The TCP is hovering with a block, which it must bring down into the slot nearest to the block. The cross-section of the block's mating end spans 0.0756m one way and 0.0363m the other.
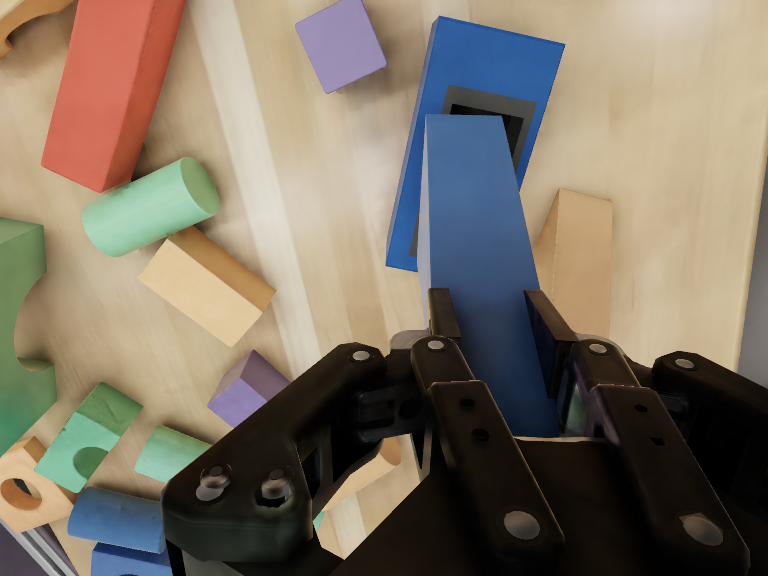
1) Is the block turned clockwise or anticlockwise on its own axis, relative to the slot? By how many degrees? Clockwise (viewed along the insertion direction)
anticlockwise, 9°

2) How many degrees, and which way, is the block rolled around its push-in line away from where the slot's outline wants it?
9° counterclockwise.

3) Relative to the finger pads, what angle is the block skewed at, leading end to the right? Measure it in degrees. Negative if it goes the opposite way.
0

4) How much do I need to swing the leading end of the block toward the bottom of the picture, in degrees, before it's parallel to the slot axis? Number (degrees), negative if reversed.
-1

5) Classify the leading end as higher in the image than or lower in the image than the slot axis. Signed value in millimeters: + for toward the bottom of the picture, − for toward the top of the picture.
-1

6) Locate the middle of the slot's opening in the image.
x=468, y=183

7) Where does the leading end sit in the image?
x=456, y=193

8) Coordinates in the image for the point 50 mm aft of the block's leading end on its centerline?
x=470, y=218

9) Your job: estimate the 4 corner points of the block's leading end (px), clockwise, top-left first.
x=425, y=113, x=501, y=115, x=484, y=264, x=416, y=262

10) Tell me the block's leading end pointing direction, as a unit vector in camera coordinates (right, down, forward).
[0.02, -0.38, 0.92]

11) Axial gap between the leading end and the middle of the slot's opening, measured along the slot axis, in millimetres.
Can't tell exactly from nearly end-on: probably 18 to 48 mm. A look from the side would help.

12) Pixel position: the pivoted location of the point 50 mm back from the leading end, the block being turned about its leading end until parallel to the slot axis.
x=470, y=221

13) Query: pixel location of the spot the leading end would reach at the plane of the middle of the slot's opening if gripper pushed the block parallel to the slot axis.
x=451, y=182
